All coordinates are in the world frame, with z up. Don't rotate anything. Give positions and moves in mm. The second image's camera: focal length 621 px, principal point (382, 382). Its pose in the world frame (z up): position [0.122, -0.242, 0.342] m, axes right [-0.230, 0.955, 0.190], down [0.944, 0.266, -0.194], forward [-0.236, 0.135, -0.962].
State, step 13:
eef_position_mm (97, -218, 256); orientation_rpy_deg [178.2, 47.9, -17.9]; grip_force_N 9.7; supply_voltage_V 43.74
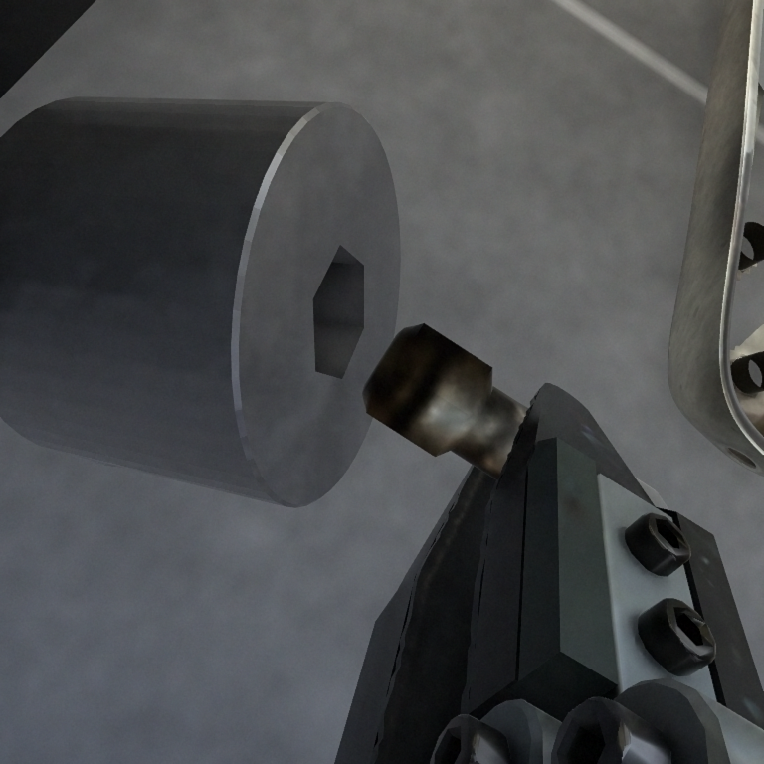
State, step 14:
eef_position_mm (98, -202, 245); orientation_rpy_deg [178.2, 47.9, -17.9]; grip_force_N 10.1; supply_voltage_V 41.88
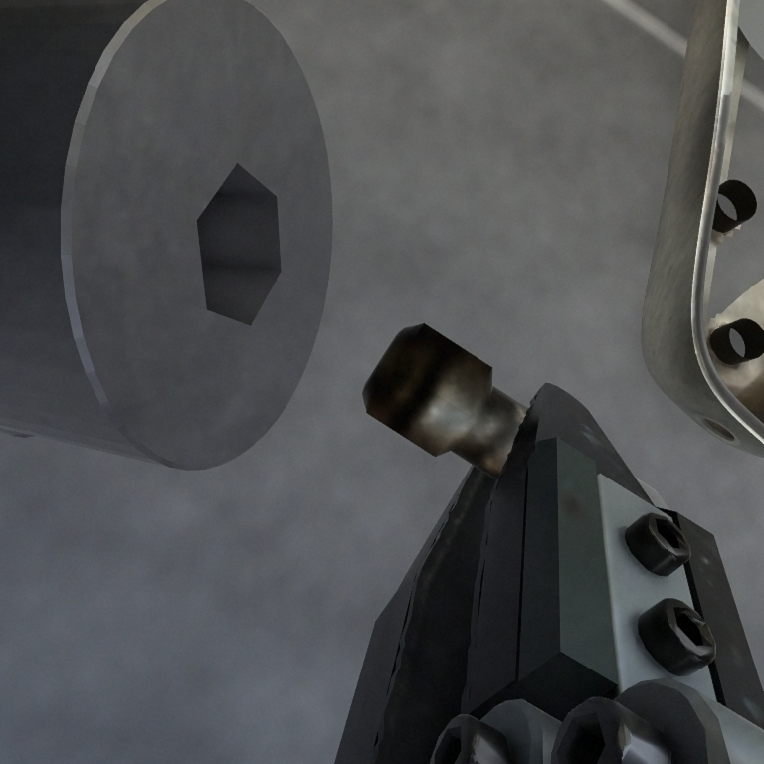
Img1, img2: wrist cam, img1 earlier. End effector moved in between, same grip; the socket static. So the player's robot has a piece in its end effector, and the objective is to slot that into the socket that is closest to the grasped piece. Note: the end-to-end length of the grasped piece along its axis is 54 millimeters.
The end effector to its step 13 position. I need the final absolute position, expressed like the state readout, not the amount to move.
(97, -218, 256)
